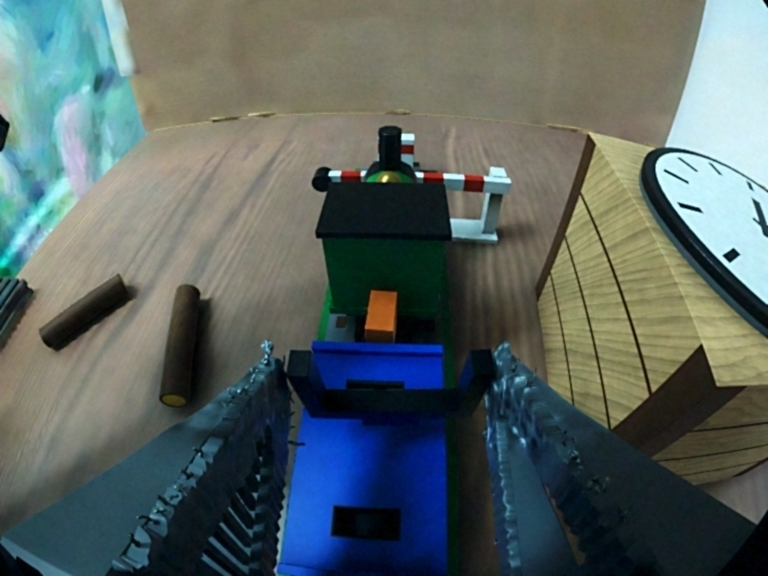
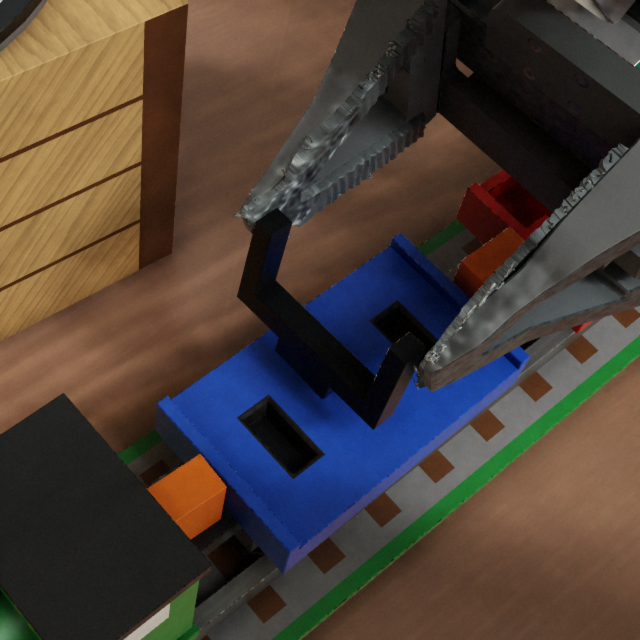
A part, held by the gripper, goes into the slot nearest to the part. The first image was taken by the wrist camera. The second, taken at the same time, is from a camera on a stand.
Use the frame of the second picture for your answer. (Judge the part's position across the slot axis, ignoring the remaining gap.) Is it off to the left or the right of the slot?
right
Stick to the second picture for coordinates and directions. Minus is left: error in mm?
2.6 mm
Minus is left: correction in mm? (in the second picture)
-2.6 mm
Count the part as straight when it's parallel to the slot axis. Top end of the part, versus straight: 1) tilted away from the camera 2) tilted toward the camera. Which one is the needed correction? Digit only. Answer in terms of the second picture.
2
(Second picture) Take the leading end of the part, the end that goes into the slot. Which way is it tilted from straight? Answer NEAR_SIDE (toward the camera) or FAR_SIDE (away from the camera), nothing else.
NEAR_SIDE
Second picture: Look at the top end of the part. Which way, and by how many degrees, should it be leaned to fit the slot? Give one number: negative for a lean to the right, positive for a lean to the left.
+3°
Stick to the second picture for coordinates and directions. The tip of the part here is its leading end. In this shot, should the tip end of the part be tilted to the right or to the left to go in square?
It should be tilted to the right.
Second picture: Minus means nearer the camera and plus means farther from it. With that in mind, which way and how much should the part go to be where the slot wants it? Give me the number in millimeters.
-16.1 mm
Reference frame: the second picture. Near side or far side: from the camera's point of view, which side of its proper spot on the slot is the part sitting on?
Far side
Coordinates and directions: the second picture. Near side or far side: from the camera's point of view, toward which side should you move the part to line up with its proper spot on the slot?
Near side
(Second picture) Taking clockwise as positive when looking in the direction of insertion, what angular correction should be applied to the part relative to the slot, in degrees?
2°
